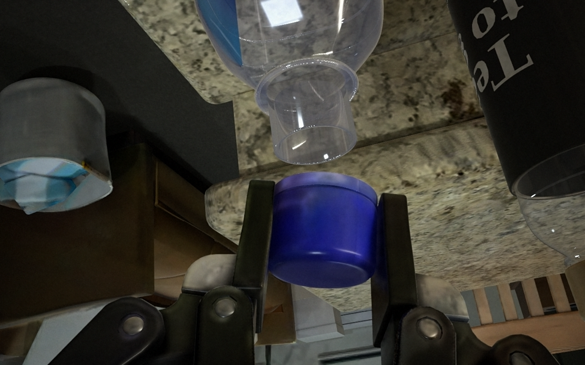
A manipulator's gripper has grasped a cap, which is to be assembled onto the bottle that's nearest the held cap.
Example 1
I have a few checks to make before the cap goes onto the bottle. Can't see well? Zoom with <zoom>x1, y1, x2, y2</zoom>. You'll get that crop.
<zoom>190, 90, 440, 340</zoom>
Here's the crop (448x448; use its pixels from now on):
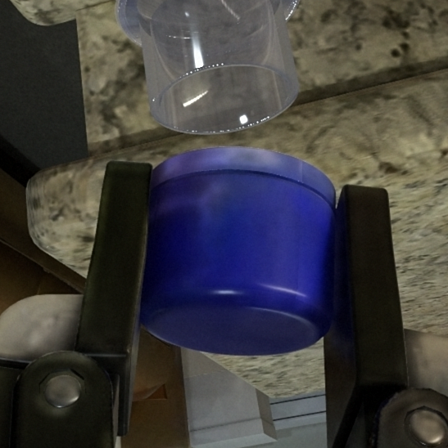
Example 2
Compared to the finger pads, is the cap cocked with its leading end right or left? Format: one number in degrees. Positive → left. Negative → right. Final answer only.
0
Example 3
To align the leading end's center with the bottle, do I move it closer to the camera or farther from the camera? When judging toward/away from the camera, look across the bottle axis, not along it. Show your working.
Leading end at (240, 192), bottle at (224, 99)
Gap along the axis ≈ 16.2 mm
Pushed straight on, it lands at (225, 104)
Its miss has a component of 5.1 px farther from the camera
Scale that way ≈ 2.79 px/mm
Offset = 5.1 / 2.79 = 1.8 mm
=> Closer
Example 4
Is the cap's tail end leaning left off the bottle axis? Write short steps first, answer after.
Leading end at (240, 192)
20 mm back along its center line: (233, 310)
If it were straight, that would be at (259, 312)
The difference has a component of 26.1 px left
At about 6.59 px/mm, that's 26.1 / 6.59 = 4.0 mm
Its tail end leans asin(4.0 / 20) = 12° that way, so its leading end points right
=> Yes
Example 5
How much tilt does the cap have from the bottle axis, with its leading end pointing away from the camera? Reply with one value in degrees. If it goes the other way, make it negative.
+5
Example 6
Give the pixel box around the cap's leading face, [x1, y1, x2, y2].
[146, 145, 336, 231]
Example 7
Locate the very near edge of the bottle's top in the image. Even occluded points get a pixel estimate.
(218, 61)
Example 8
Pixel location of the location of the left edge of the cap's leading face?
(147, 190)
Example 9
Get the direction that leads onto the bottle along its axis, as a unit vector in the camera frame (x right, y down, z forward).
[-0.13, -0.90, 0.41]
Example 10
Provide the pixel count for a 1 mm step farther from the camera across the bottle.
2.8
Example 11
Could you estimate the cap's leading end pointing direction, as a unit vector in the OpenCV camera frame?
[0.08, -0.88, 0.47]
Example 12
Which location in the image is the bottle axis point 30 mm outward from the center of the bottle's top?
(252, 269)
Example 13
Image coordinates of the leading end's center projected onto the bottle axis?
(239, 188)
